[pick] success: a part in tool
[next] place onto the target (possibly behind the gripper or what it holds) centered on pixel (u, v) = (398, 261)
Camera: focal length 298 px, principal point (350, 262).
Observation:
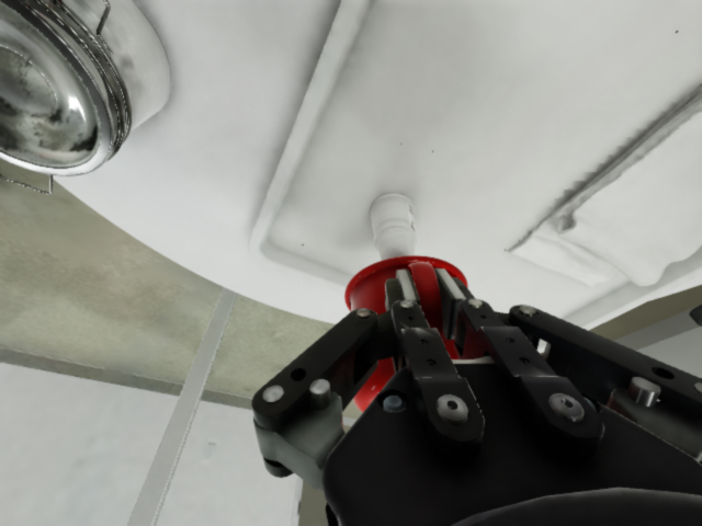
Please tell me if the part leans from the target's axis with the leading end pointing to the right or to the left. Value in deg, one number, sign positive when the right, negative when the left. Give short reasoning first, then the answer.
Leading end at (404, 293)
10 mm back along its center line: (405, 304)
If it were straight, that would be at (405, 304)
The difference has a component of 0.1 px to the right
At about 1.36 px/mm, that's 0.1 / 1.36 = 0.1 mm
Its tail end leans asin(0.1 / 10) = 1° that way, so its leading end points to the left
So: -1

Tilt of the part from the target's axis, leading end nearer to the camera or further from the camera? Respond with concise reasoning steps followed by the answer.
Leading end at (404, 293)
10 mm back along its center line: (405, 304)
If it were straight, that would be at (405, 304)
The difference has a component of 0.5 px further from the camera
At about 0.8 px/mm, that's 0.5 / 0.8 = 0.6 mm
Its tail end leans asin(0.6 / 10) = 3° that way, so its leading end points nearer to the camera
So: Nearer
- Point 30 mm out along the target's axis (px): (401, 288)
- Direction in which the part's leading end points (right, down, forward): [0.00, -0.76, 0.65]
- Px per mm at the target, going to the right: 1.2
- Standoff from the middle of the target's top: 35.0 mm
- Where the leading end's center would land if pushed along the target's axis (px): (400, 261)
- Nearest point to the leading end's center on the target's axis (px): (402, 293)
